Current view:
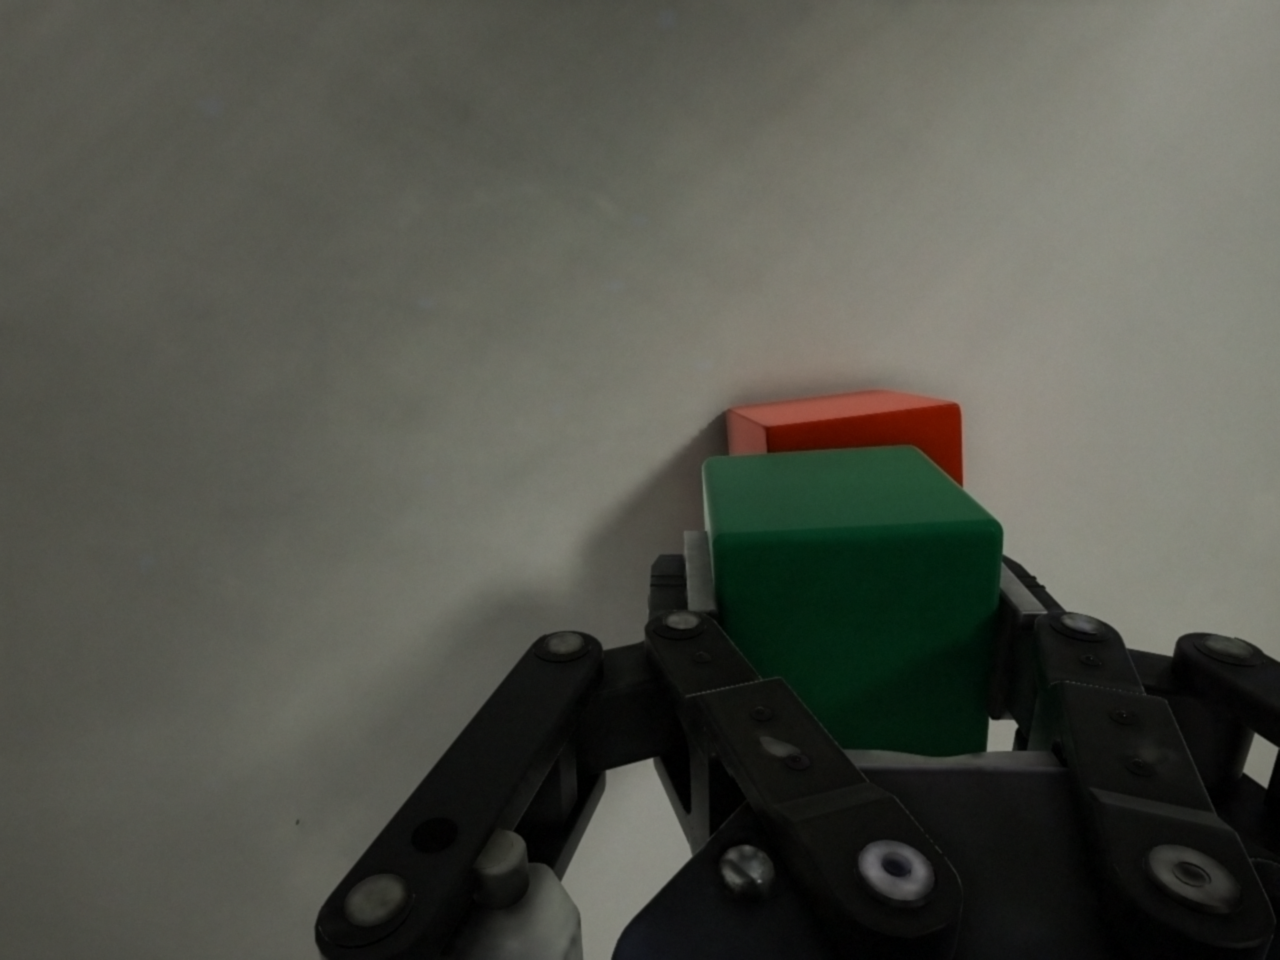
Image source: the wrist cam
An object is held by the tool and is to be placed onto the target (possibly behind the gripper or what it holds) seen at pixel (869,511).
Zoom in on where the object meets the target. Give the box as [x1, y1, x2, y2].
[450, 230, 1060, 840]
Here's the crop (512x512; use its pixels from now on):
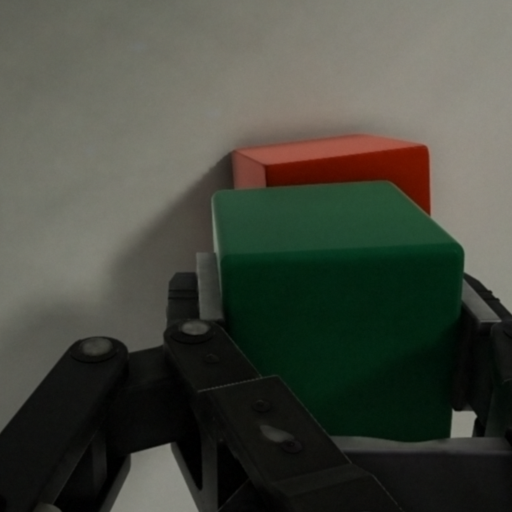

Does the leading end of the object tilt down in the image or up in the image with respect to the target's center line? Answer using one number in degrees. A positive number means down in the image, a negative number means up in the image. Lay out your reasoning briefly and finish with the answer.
Leading end at x=301, y=268
50 mm back along its center line: x=339, y=362
If it were straight, that would be at x=372, y=335
The difference has a component of 27.3 px down in the image
At about 4.45 px/mm, that's 27.3 / 4.45 = 6.1 mm
Its tail end leans asin(6.1 / 50) = 7° that way, so its leading end points up in the image
Final answer: -7

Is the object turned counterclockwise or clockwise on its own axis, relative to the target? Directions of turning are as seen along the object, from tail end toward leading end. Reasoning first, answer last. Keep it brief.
Across its leading end, its midline runs from x=215, y=272 to x=388, y=264
Matched to the target, that would run from x=215, y=275 to x=388, y=261
So it's rolled about 2° clockwise
Final answer: Clockwise

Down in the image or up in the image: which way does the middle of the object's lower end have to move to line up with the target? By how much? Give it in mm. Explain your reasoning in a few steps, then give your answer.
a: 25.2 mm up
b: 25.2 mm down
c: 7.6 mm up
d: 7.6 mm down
Leading end at x=301, y=268, target at x=352, y=236
Gap along the axis ≈ 6.0 mm
Pushed straight on, it lands at x=294, y=262
Its miss has a component of 24.9 px down in the image
Scale that way ≈ 3.28 px/mm
Offset = 24.9 / 3.28 = 7.6 mm
Final answer: c

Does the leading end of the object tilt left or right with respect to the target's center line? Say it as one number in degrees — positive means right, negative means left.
7

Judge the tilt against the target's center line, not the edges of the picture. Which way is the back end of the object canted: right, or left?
It's canted left.

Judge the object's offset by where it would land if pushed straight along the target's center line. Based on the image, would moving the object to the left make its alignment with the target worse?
Yes

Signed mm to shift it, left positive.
-17.0 mm
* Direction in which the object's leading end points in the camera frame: [0.05, -0.31, 0.95]
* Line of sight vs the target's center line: 25°
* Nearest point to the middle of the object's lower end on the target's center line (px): x=360, y=241
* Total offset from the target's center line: 18.6 mm
